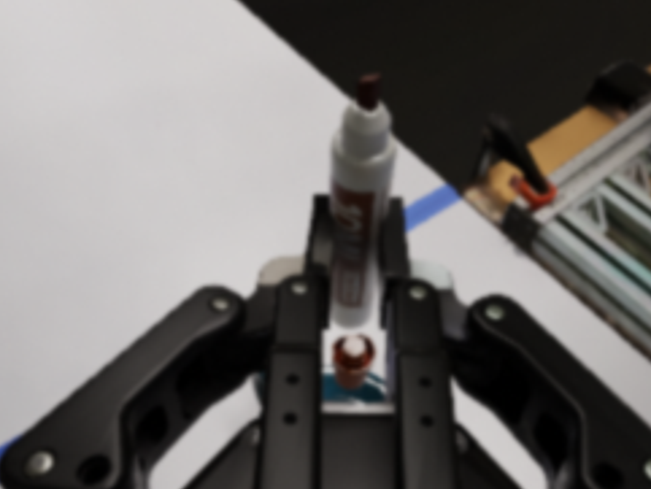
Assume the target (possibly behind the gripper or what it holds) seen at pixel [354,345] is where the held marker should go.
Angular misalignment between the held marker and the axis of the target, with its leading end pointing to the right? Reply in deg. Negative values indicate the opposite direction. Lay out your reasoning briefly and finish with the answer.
Leading end at (350, 308)
50 mm back along its center line: (356, 233)
If it were straight, that would be at (359, 226)
The difference has a component of 2.3 px to the left
At about 3.17 px/mm, that's 2.3 / 3.17 = 0.7 mm
Its rear end leans asin(0.7 / 50) = 1° that way, so its leading end points to the right
Final answer: 1
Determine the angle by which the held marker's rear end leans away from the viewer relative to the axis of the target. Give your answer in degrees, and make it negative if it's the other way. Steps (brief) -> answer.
If it were straight, the held marker would be seen about 31° from end-on
It's seen about 28° from end-on
Its rear end leans 31 - 28 = 3° toward the viewer, so its leading end points away from the viewer
Final answer: -3
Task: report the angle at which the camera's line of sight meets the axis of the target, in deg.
28 deg
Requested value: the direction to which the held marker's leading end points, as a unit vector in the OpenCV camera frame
[-0.08, 0.57, 0.82]
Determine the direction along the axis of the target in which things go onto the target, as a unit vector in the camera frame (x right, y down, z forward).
[-0.10, 0.61, 0.78]
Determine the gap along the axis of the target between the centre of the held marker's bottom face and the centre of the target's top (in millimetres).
26.1 mm
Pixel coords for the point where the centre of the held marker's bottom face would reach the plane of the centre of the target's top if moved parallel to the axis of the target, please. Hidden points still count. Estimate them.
(346, 340)
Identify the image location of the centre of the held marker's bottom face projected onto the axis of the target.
(359, 313)
